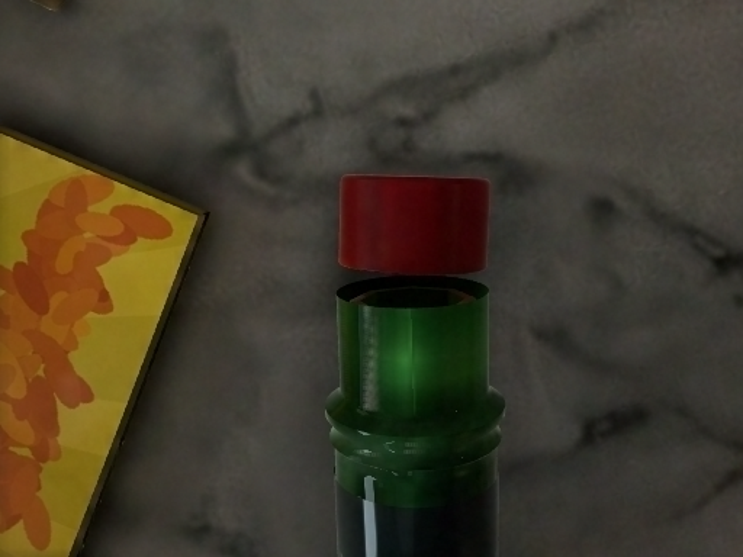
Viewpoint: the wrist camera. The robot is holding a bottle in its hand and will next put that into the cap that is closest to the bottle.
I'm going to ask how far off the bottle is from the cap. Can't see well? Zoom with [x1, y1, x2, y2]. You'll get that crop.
[270, 137, 690, 557]
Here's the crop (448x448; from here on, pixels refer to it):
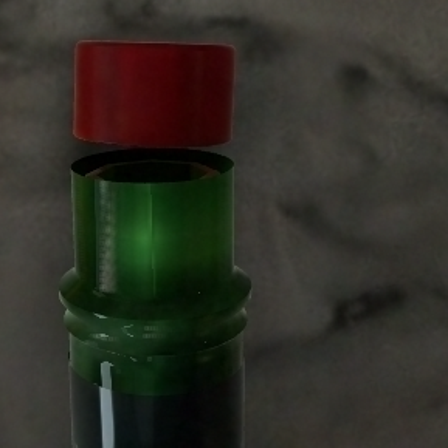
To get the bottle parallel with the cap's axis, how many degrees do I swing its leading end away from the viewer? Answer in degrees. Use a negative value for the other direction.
3.5
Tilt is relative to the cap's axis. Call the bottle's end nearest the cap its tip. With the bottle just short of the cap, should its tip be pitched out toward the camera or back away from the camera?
Back away from the camera
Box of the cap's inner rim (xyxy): [76, 127, 229, 147]
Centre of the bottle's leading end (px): (151, 163)
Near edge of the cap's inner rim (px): (151, 146)
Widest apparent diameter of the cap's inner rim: 153 px
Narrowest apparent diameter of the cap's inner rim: 19 px
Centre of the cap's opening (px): (152, 136)
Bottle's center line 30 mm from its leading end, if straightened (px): (144, 370)
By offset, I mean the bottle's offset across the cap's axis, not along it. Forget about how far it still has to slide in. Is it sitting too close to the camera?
Yes
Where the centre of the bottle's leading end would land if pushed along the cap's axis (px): (152, 144)
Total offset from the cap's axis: 9.0 mm
